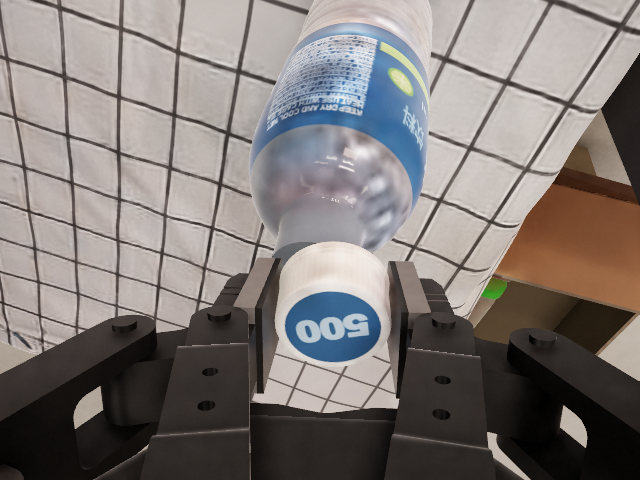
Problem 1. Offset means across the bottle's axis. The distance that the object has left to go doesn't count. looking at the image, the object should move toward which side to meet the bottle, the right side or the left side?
the left side
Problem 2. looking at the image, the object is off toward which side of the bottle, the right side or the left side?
the right side
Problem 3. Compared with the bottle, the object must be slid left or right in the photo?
Left
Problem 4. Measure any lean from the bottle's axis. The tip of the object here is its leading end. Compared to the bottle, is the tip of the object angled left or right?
Left.
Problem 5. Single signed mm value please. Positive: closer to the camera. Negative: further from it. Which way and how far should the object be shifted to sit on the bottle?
-3.2
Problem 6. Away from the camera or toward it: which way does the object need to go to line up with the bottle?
away
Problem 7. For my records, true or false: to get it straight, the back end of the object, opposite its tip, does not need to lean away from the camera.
False
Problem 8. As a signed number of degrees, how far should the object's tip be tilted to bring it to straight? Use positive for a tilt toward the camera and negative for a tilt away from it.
+10°
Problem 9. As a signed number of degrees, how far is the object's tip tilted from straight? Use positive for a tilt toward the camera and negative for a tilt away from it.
-10°
